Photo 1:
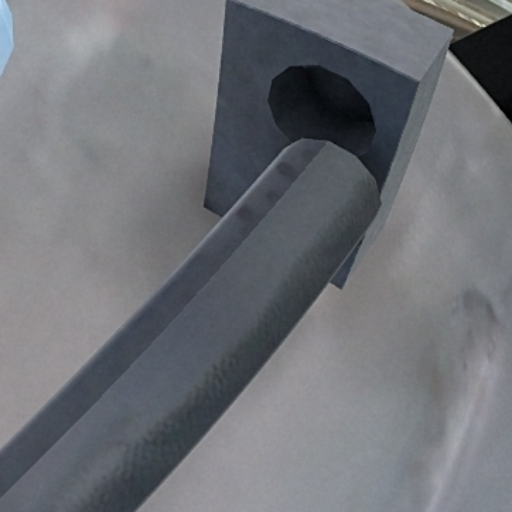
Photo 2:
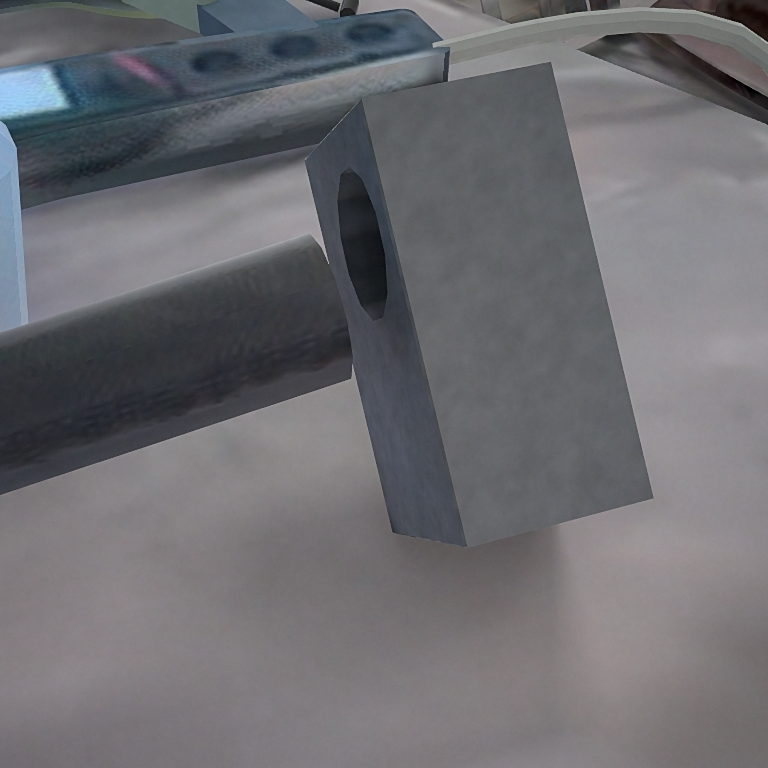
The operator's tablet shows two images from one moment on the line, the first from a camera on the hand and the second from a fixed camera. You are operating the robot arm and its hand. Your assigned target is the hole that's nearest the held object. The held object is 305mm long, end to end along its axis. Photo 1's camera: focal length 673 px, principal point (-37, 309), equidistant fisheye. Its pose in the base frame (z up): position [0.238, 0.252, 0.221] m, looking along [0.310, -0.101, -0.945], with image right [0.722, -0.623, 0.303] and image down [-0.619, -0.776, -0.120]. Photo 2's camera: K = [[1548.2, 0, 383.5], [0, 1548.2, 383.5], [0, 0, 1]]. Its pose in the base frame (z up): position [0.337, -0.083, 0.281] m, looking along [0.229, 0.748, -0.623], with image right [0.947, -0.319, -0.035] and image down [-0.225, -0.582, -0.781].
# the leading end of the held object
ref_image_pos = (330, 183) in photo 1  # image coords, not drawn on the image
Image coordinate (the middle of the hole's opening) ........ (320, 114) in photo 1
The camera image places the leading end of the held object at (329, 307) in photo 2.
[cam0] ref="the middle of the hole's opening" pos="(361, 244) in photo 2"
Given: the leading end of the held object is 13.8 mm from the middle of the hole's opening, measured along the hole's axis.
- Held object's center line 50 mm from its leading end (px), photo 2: (114, 377)
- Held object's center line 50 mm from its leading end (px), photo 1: (251, 282)
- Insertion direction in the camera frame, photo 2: [0.95, -0.23, 0.23]

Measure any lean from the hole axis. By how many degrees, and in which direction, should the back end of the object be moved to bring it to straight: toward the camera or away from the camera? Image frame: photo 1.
5.4°, toward the camera
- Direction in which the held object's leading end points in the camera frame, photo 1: [0.71, -0.66, 0.23]
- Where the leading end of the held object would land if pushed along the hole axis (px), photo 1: (346, 162)
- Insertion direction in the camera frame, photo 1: [0.72, -0.62, 0.31]
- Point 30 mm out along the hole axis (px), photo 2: (237, 271)
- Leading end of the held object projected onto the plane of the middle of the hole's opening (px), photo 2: (387, 294)

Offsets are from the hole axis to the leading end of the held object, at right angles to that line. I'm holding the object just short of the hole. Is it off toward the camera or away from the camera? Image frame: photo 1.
It's off away from the camera.

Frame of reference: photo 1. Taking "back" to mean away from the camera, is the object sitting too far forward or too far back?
too far back
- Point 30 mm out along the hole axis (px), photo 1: (280, 158)

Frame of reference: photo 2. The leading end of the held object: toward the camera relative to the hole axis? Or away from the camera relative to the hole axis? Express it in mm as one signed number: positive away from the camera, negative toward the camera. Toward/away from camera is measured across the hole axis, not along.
-14.3

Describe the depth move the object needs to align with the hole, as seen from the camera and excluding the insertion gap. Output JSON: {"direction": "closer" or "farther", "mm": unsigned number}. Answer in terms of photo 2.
{"direction": "farther", "mm": 14.3}

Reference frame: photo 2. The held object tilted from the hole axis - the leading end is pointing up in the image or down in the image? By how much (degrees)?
Up, 5.4°

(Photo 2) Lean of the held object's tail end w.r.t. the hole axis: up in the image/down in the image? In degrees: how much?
Down, 5.4°
